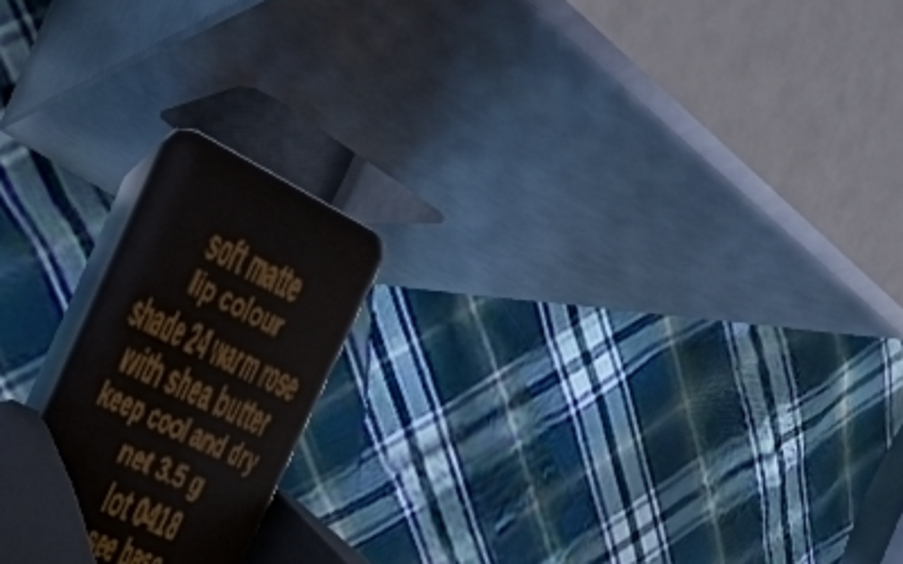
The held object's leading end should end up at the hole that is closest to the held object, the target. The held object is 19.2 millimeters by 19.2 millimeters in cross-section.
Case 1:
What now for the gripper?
Turn the held object 10° clockwise, as seen from its rear end. Shift the held object 1.9 mm right. Then guide it straight in.
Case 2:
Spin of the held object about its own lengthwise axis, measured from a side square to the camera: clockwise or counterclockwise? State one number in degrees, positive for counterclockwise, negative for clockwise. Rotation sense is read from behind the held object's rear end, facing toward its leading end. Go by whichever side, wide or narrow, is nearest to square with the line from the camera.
-13
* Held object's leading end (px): (255, 195)
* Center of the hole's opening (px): (295, 165)
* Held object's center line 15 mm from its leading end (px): (179, 363)
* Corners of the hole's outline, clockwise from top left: (151, 114), (252, 81), (458, 223), (325, 223)
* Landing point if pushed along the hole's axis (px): (274, 153)
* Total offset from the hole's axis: 2.0 mm
